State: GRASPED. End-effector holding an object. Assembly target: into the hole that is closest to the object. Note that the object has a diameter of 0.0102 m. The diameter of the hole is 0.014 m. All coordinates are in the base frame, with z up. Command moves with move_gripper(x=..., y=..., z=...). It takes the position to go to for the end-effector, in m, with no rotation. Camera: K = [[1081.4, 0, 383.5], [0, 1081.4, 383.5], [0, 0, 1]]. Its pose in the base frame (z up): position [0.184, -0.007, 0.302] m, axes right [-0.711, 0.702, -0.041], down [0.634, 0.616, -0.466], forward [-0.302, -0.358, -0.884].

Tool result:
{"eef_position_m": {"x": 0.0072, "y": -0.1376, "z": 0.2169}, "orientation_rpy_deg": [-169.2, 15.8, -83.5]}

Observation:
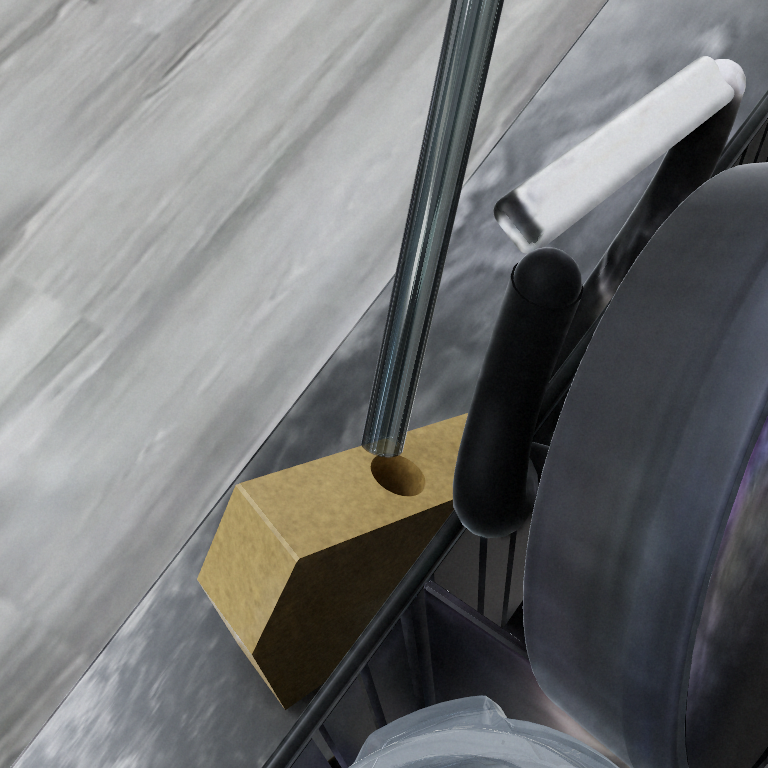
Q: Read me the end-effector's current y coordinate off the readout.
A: -0.1376
